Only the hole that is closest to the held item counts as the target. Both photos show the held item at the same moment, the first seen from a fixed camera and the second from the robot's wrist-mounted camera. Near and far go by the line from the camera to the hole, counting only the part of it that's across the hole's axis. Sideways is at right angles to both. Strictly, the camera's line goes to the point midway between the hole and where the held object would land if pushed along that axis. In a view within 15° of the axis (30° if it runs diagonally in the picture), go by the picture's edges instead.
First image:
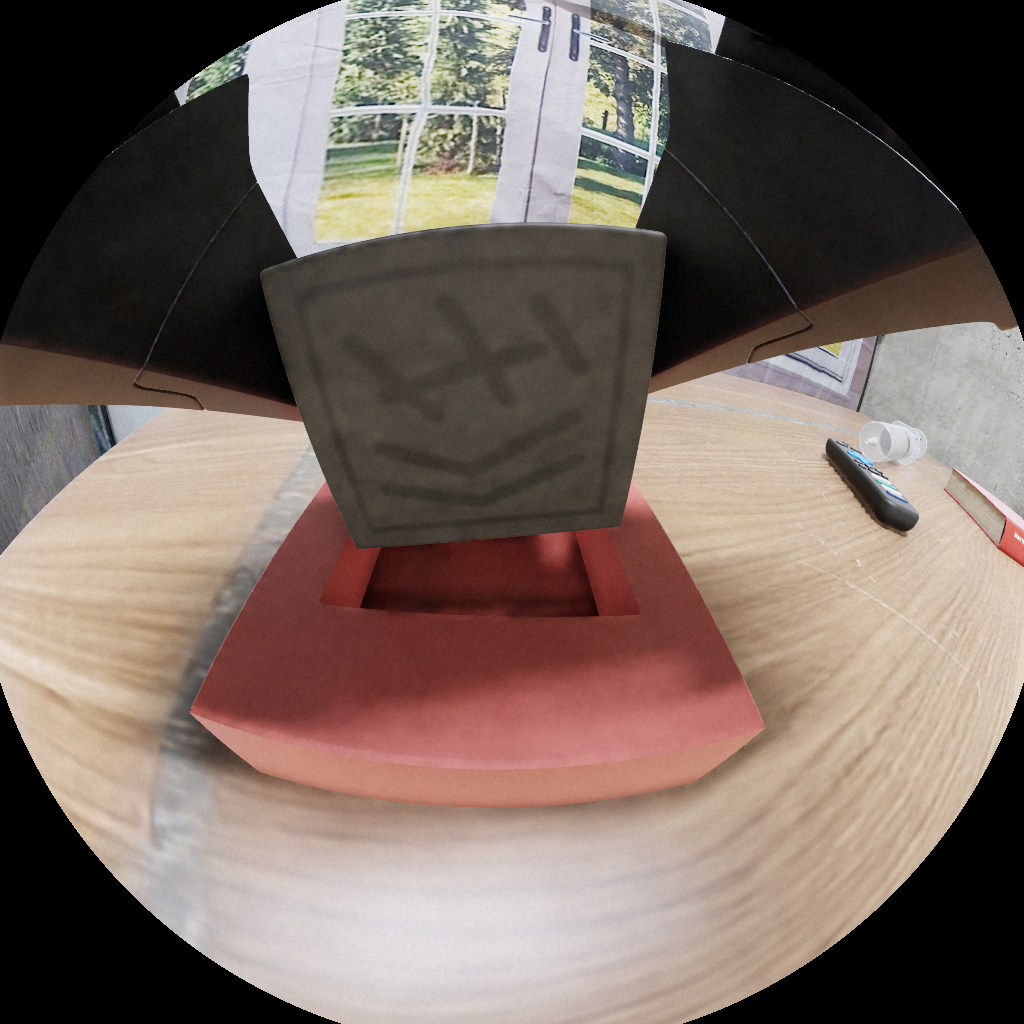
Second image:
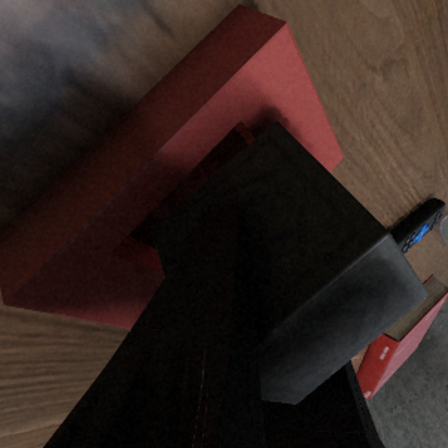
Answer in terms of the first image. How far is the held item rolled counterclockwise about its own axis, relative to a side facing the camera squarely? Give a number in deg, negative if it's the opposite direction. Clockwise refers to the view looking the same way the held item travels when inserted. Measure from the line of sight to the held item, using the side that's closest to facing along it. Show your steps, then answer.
Across its leading end, its midline runs from (379, 466) to (588, 448)
Square to the camera, that would run from (379, 467) to (587, 446)
So it's rolled about 2° clockwise
=> -2

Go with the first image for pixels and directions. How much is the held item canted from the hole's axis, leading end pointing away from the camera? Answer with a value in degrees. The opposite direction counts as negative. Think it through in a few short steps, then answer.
If it were straight, the held item would be seen about 65° from end-on
It's seen about 56° from end-on
Its back end leans 65 - 56 = 9° closer to the camera, so its leading end points farther from the camera
=> 9

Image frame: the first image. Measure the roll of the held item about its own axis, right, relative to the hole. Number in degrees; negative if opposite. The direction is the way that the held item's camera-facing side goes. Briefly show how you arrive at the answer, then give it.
Across its leading end, its midline runs from (379, 466) to (588, 448)
Matched to the hole, that would run from (380, 463) to (589, 451)
So it's rolled about 3° right
=> 3

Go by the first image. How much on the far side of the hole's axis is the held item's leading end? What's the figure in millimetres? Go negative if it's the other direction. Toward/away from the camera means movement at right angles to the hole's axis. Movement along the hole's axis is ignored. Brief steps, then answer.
The first image: leading end at (483, 455), hole at (482, 513)
The second image: leading end at (251, 208), hole at (218, 215)
Let g be the gap along the axis, d the offset away from the first image's camera, and s the offset to the right in the first image
s ≈ -0.5 mm
In the first image it looks 14.0 mm out along the axis: 0.83 g + 0.55 d = 14.0
In the second image it looks 11.2 mm across the axis (right is positive): 0.99 d + 0.11 s = 11.2
Solving: g = 9.3 mm, d = 11.4 mm
=> 11.4

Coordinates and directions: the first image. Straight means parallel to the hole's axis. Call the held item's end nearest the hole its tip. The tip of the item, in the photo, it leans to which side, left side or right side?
right

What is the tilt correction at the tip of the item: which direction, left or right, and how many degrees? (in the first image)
Left, 7°
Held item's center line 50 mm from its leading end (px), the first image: (464, 238)
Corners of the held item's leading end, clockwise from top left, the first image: (397, 413), (565, 399), (622, 528), (355, 551)
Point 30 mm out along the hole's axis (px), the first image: (489, 383)
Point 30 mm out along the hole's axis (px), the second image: (266, 269)
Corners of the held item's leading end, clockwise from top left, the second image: (149, 229), (276, 119), (332, 191), (233, 275)
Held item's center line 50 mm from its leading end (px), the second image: (329, 329)
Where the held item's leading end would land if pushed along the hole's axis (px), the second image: (237, 194)
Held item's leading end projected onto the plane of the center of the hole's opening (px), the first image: (481, 488)

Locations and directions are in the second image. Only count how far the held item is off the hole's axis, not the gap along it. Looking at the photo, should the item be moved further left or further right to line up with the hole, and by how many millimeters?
Further left, 11.2 mm

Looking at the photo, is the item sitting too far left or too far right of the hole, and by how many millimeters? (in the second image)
Too far right, 11.2 mm
